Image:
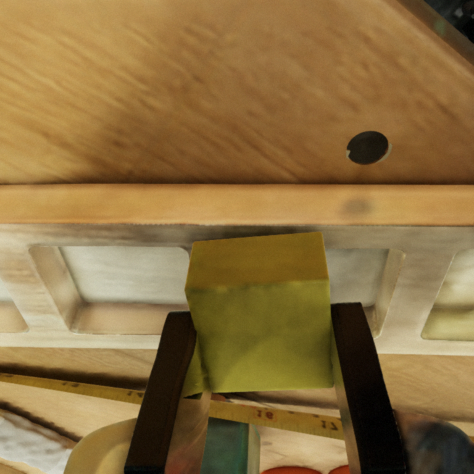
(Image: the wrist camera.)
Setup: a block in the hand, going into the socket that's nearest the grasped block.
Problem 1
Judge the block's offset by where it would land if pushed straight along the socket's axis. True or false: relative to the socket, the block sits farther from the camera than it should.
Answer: False

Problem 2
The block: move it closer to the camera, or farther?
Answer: Farther

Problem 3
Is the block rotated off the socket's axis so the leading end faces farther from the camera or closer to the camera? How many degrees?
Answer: Farther, 10°

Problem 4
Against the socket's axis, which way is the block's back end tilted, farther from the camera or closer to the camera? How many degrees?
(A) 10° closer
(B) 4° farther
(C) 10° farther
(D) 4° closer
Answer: A

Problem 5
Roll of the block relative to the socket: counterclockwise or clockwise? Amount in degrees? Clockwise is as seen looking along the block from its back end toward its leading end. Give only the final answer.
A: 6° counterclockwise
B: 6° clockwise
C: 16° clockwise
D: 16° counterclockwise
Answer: A

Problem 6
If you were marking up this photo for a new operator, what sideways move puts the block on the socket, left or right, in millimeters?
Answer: Right, 12.0 mm

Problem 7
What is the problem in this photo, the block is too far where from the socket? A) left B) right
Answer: A

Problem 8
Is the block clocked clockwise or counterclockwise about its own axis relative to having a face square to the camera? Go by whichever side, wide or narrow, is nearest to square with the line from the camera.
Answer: Counterclockwise

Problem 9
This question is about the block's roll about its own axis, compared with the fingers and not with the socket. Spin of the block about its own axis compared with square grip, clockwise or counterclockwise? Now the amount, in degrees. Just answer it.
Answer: 0°

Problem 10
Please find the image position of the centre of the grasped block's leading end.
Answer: (264, 291)

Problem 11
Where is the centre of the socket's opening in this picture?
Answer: (313, 297)

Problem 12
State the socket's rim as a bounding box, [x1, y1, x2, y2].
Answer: [234, 247, 406, 339]

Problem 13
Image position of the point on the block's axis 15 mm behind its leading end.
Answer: (264, 339)

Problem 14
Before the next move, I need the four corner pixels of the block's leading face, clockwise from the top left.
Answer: (192, 240), (322, 229), (327, 335), (216, 342)

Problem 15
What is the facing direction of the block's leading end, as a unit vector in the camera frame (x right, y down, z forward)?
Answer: [0.05, -0.58, 0.81]

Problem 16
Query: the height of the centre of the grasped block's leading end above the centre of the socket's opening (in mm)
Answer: 6.8 mm

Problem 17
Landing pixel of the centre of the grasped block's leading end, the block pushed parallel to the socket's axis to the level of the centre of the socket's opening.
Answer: (264, 268)
